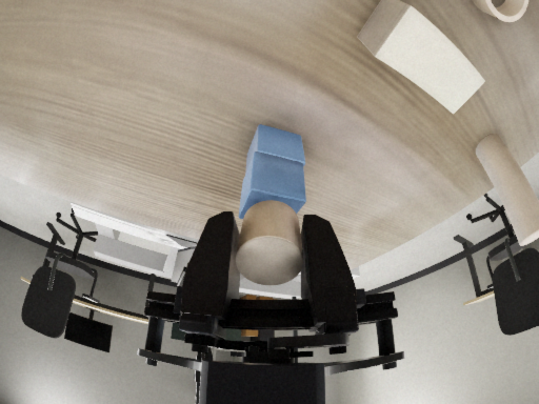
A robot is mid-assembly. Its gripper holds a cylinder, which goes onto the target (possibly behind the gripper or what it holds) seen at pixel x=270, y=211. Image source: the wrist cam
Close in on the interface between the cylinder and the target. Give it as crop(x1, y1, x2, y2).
crop(190, 180, 330, 320)
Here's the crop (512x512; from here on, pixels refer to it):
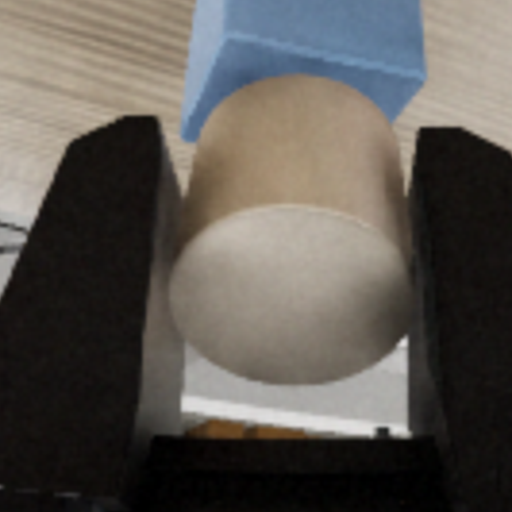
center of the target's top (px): (296, 115)
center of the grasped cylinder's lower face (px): (298, 161)
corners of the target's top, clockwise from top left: (222, 39), (431, 82), (354, 175), (176, 145)
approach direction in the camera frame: [0.01, -0.82, 0.57]
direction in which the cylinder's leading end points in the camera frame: [0.03, -0.49, 0.87]
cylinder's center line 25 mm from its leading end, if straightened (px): (296, 332)
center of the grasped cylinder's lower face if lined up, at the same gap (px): (295, 161)
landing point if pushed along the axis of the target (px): (298, 116)
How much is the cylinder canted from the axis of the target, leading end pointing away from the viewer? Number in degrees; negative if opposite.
26
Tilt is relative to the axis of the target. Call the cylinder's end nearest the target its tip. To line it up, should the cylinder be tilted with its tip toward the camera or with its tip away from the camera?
Tilt it 26° with its tip toward the camera.
